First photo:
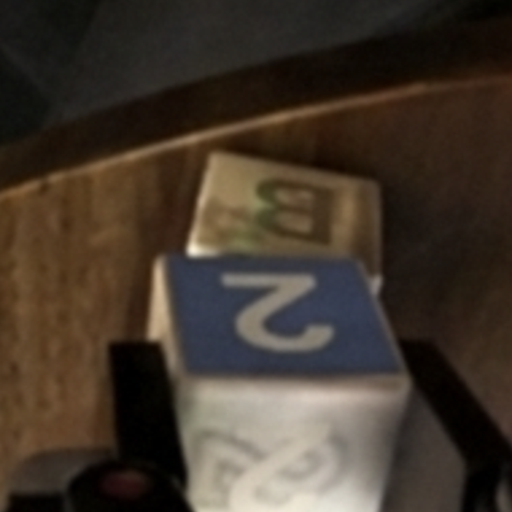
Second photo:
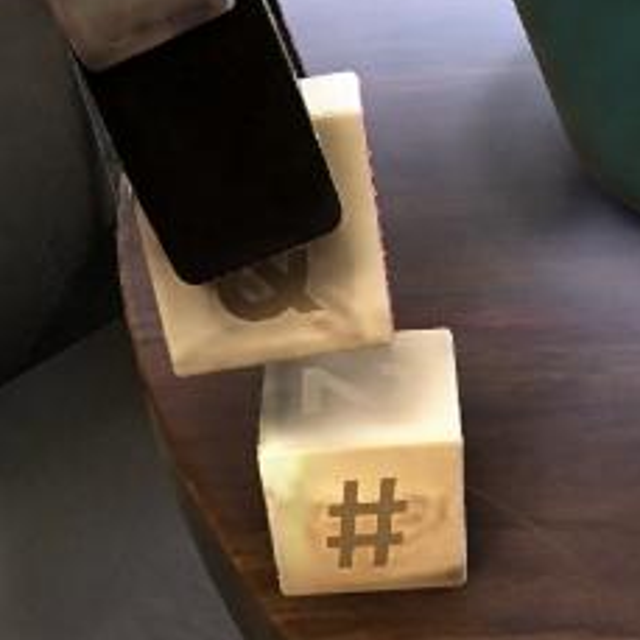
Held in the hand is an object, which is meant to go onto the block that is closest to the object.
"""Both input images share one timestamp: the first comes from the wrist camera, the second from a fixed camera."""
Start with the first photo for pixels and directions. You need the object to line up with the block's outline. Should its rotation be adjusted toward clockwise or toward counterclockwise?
It should be adjusted toward clockwise.

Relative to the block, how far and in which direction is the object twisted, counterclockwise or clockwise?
It's twisted 3° counterclockwise.

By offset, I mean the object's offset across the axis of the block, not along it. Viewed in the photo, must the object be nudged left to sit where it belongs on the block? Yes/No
No

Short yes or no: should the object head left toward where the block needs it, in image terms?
No

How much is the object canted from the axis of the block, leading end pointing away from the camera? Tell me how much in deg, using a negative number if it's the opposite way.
3

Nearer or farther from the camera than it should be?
nearer

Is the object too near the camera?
Yes

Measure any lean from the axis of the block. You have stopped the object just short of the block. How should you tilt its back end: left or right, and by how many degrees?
Left, 13°

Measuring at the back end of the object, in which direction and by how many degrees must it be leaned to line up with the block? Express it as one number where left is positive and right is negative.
+13°
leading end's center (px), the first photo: (247, 339)
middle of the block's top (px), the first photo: (268, 336)
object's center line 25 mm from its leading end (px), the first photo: (275, 450)
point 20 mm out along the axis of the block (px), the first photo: (257, 420)
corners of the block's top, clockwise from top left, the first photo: (190, 242), (381, 278), (339, 422), (163, 389)
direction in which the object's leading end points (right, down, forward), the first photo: [0.00, -0.46, 0.89]
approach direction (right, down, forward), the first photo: [0.23, -0.50, 0.84]
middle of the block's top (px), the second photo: (358, 385)
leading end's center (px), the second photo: (287, 326)
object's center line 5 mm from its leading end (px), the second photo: (280, 292)
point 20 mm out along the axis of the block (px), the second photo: (346, 264)
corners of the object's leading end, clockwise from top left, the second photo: (193, 308), (387, 279), (396, 347), (173, 381)
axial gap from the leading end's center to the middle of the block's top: 13 mm
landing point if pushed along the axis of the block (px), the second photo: (298, 403)
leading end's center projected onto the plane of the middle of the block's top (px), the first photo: (255, 287)

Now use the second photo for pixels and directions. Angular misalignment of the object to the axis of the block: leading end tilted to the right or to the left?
right
